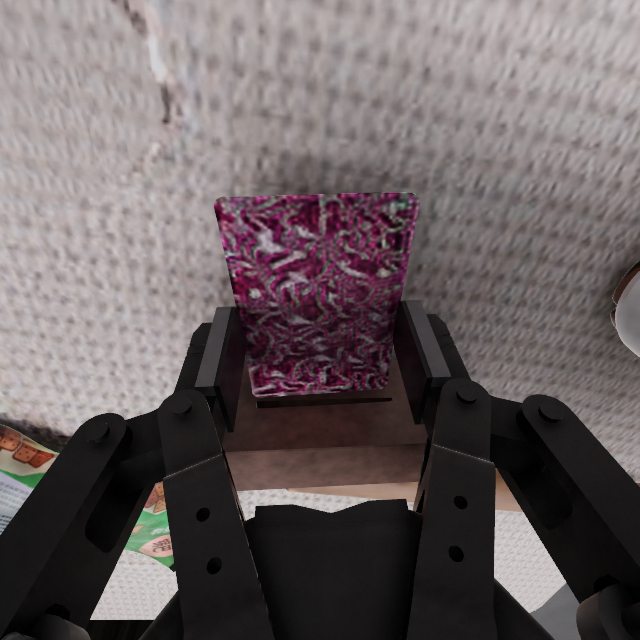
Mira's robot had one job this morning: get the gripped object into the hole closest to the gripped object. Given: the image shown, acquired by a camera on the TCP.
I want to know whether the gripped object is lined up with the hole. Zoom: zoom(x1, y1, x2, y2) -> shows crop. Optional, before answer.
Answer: zoom(160, 170, 520, 530)
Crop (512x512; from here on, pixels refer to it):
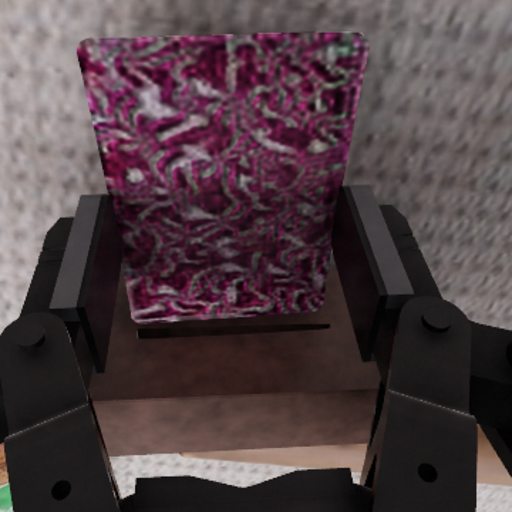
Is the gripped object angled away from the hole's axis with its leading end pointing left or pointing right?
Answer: Right
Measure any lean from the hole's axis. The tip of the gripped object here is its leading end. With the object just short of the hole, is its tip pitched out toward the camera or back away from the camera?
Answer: Back away from the camera
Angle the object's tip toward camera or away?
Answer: toward
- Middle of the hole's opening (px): (235, 331)
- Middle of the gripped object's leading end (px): (228, 317)
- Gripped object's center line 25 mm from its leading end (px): (227, 259)
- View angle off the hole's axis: 44°
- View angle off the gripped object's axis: 38°
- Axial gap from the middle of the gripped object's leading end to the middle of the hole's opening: 5.8 mm
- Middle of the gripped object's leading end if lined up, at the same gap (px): (235, 317)
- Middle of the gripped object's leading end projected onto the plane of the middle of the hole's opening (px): (227, 331)
